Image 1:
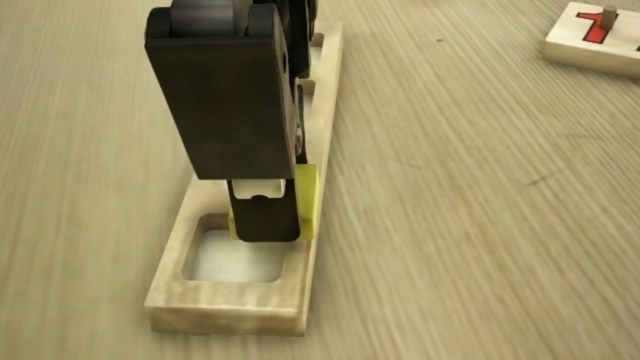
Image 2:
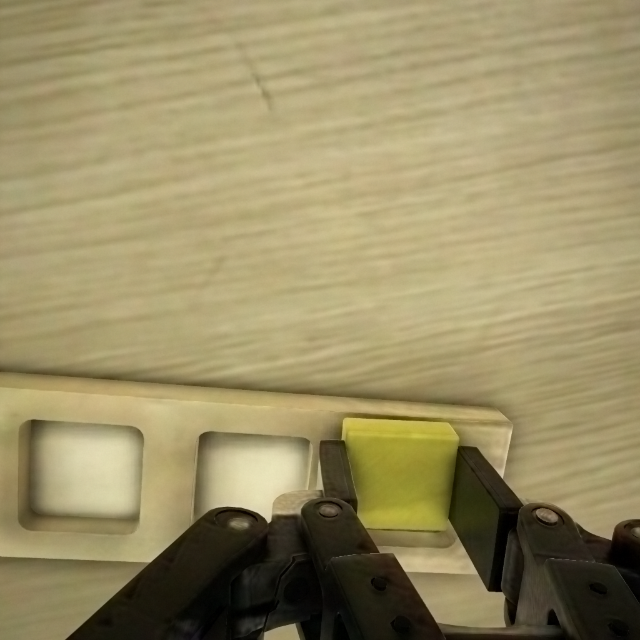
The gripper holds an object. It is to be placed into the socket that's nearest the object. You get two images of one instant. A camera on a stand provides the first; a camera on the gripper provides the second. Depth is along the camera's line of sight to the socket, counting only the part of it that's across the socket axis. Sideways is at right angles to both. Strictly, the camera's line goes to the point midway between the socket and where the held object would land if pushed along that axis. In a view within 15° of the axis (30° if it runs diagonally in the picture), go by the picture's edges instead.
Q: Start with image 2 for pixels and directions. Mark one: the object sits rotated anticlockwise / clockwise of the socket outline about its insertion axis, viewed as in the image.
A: anticlockwise
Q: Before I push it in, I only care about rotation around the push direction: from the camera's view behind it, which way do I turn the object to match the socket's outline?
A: Clockwise
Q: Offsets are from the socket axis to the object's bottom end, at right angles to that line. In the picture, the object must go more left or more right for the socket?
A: More right
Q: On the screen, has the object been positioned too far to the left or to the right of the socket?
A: It has been positioned too far to the left.
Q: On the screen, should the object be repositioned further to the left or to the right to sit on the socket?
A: It should be repositioned further to the right.
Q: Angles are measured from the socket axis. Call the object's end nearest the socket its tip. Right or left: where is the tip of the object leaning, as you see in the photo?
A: right
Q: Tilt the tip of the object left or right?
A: Left
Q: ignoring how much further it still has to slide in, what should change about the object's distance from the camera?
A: make it farther
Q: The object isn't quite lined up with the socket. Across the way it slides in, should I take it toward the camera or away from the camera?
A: away
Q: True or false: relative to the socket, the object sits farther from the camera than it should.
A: False
